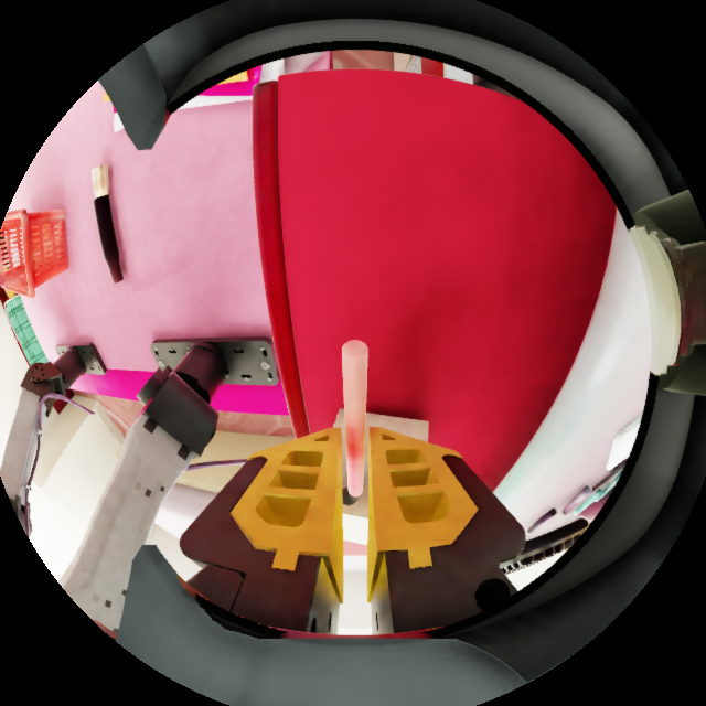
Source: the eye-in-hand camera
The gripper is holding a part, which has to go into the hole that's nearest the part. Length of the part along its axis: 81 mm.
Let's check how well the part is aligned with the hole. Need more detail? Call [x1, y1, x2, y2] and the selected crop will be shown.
[290, 450, 410, 570]
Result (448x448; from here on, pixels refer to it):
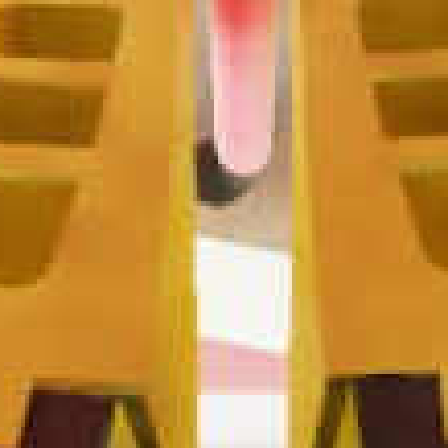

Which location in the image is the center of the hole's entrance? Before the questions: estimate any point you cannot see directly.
[215, 172]

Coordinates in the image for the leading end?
[243, 150]

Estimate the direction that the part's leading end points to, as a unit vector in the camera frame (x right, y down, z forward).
[0.01, 0.84, 0.54]

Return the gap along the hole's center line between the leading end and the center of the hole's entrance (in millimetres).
6 mm

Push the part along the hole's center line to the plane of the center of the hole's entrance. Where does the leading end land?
[243, 167]

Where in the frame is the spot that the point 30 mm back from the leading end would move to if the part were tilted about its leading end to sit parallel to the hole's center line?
[244, 32]

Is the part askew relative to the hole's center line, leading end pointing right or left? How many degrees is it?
right, 0.2°

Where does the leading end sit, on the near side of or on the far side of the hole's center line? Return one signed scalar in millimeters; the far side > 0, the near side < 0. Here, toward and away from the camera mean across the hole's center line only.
1

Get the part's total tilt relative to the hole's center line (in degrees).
1.3°
